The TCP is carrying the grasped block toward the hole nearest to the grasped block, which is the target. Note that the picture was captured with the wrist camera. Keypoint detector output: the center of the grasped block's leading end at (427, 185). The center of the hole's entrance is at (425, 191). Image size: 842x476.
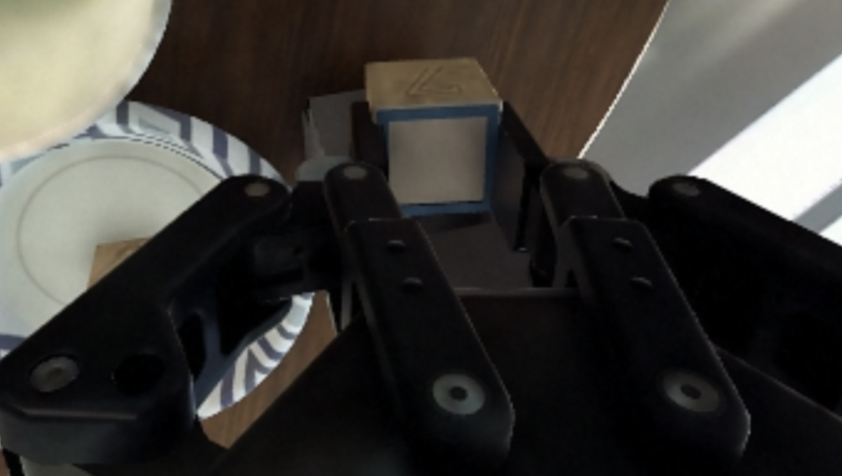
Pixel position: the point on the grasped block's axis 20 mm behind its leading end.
(429, 117)
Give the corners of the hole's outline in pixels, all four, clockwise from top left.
(362, 164), (457, 146), (496, 221), (388, 242)
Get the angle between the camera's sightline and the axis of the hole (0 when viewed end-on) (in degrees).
43
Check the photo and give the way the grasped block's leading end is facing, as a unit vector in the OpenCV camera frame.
[0.04, 0.92, 0.40]
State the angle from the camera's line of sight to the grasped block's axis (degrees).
59
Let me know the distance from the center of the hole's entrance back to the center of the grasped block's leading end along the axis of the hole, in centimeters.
2.3
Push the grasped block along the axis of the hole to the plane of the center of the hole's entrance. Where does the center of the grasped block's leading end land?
(424, 239)
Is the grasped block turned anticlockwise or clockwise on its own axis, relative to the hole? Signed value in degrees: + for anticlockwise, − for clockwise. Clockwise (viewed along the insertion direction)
-9
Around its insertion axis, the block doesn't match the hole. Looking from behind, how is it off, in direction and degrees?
Clockwise by 9°
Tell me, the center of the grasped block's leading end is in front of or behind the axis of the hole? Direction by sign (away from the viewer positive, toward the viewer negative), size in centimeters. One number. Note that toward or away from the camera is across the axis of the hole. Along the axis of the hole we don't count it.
-1.9
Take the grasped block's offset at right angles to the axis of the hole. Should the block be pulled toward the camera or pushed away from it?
pushed
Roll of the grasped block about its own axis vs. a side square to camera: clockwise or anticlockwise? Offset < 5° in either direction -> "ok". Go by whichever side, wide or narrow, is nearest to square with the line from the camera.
Anticlockwise
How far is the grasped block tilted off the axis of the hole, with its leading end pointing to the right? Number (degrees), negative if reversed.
2
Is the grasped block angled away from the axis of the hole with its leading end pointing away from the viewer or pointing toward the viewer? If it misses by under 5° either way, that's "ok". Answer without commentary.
Toward
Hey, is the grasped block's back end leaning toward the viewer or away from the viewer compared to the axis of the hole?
Away
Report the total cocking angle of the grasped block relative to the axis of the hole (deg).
16
